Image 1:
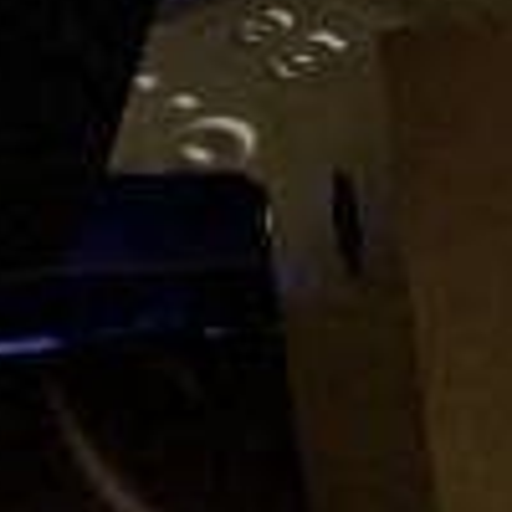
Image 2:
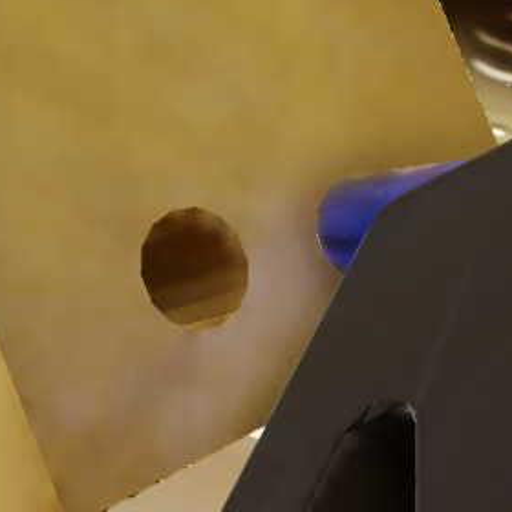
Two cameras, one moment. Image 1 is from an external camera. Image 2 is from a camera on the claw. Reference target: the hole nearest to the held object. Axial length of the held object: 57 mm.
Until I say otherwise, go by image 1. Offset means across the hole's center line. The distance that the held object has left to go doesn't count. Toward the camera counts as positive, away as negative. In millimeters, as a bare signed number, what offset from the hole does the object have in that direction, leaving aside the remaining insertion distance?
-9.9
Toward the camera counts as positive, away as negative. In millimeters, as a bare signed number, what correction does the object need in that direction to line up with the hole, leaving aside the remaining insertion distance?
9.9
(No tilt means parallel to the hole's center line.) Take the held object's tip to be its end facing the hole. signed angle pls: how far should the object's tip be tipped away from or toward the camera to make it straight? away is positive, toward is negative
-6°
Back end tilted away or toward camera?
toward
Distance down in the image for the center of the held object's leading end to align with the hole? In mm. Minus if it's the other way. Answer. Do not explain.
1.3
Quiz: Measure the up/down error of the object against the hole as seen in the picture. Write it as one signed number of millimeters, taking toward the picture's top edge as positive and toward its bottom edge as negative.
+1.3 mm
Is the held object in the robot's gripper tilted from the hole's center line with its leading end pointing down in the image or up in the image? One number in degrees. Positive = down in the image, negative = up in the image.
6
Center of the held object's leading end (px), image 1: [264, 218]
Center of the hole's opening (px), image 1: [347, 225]
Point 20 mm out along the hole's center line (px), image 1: [60, 264]
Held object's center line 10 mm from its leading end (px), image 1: [131, 221]
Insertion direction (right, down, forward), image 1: [0.96, -0.16, 0.21]
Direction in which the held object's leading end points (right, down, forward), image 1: [0.94, -0.07, 0.33]
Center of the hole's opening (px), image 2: [195, 267]
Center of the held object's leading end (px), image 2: [346, 226]
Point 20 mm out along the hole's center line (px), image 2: [366, 209]
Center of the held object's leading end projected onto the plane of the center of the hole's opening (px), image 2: [316, 236]
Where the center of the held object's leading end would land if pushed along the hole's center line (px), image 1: [314, 211]
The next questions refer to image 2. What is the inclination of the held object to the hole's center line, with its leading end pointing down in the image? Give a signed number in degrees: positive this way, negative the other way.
-7
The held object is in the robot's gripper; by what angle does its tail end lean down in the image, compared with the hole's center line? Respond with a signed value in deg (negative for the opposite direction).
7
